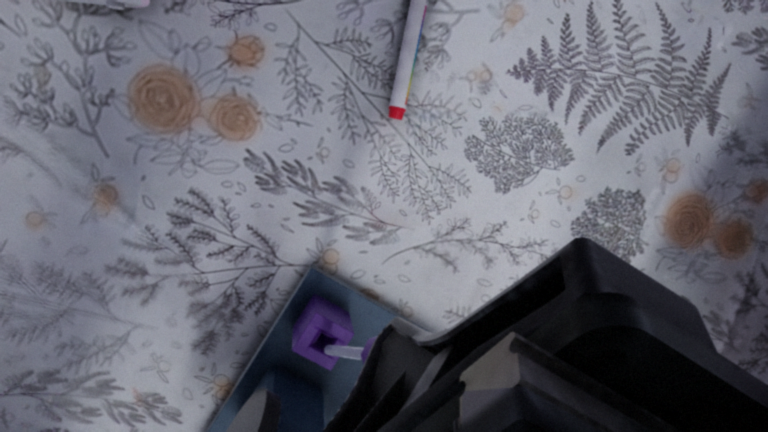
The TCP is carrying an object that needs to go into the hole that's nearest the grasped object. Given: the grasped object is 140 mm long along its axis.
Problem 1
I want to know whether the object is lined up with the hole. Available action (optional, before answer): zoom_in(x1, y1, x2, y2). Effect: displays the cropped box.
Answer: zoom_in(260, 310, 360, 410)
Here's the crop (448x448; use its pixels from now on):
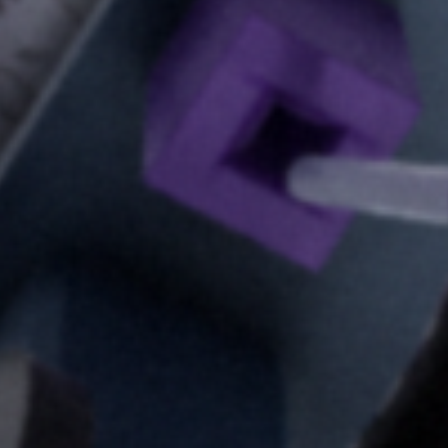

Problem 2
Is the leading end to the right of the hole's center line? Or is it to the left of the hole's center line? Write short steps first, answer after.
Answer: Leading end at (304, 177), hole at (284, 144)
Gap along the axis ≈ 12.3 mm
Pushed straight in, it lands at (299, 137)
Its miss has a component of 16.2 px to the right
Scale that way ≈ 7.96 px/mm
Offset = 16.2 / 7.96 = 2.0 mm
Answer: right

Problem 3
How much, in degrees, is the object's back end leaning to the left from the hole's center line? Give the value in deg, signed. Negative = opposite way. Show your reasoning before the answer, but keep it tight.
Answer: Leading end at (304, 177)
50 mm back along its center line: (425, 193)
If it were straight, that would be at (327, 386)
The difference has a component of 118.2 px to the right
At about 9.93 px/mm, that's 118.2 / 9.93 = 11.9 mm
Its back end leans asin(11.9 / 50) = 14° that way, so its leading end points to the left
Answer: -14

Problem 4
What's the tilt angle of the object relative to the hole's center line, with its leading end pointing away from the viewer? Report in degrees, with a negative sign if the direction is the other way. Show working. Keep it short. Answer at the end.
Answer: Leading end at (304, 177)
50 mm back along its center line: (425, 193)
If it were straight, that would be at (327, 386)
The difference has a component of 156.3 px toward the viewer
At about 9.18 px/mm, that's 156.3 / 9.18 = 17.0 mm
Its back end leans asin(17.0 / 50) = 20° that way, so its leading end points away from the viewer
Answer: 20
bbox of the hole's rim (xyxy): [222, 87, 345, 200]
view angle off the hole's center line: 23°
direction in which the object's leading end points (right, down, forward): [-0.35, 0.21, 0.91]
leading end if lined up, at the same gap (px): (287, 185)
